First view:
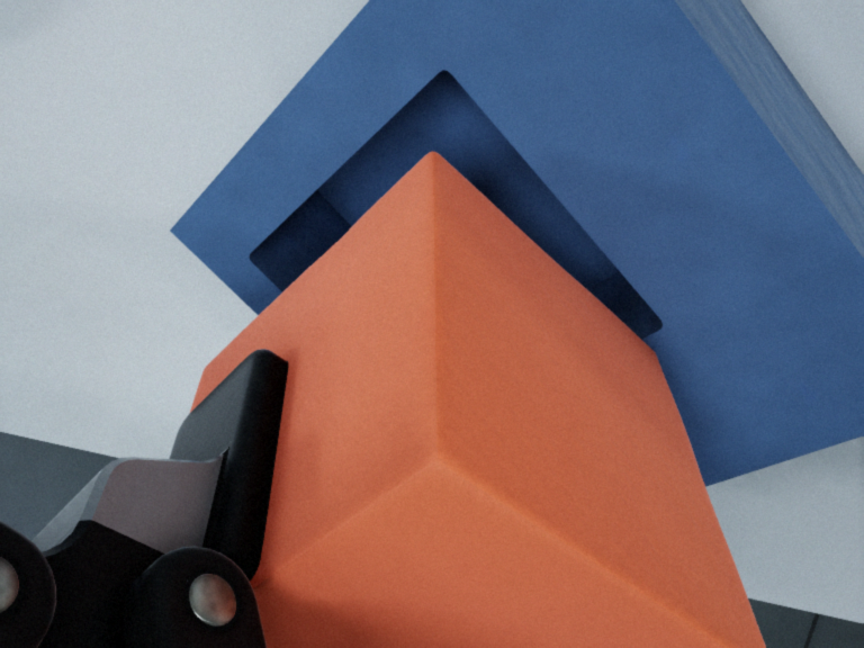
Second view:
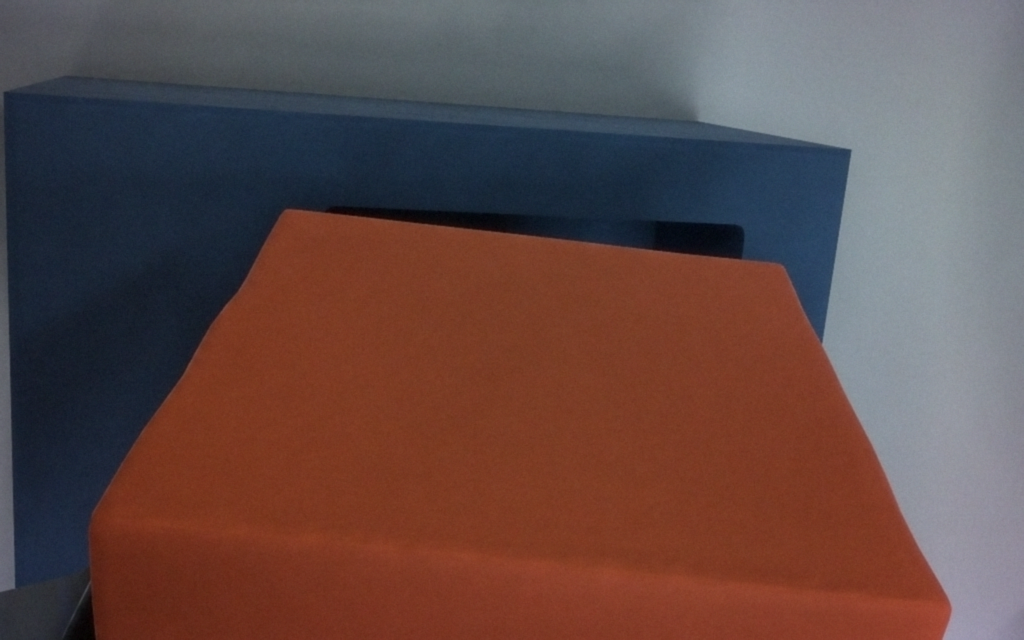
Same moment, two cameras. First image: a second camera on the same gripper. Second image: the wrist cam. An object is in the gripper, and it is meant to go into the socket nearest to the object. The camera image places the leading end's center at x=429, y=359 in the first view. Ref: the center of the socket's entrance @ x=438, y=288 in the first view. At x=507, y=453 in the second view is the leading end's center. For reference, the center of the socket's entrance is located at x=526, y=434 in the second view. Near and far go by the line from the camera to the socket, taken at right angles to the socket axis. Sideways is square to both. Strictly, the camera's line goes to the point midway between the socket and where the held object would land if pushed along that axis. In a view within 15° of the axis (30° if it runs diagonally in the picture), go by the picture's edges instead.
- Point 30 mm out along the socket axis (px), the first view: x=382, y=385
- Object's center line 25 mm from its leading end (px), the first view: x=432, y=460
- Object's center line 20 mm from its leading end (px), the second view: x=501, y=551
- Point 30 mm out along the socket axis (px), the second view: x=592, y=520
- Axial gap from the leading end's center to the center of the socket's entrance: 14.0 mm
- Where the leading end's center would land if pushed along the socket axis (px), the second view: x=483, y=418
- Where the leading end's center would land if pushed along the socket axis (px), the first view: x=452, y=317
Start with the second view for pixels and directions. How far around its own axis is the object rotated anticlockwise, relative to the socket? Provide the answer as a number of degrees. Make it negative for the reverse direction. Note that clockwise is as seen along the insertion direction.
0
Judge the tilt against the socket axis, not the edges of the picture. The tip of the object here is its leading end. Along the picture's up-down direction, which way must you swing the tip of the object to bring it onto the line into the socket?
Downward
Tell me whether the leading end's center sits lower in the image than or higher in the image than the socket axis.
Higher
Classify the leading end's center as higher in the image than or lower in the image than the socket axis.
Higher
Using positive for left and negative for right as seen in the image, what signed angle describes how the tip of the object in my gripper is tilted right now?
-16°
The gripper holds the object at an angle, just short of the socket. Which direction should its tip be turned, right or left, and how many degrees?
Left, 16 degrees
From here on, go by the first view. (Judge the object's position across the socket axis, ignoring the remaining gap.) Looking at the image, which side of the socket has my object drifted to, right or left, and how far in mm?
Right, 5.2 mm
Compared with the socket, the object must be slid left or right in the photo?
Left
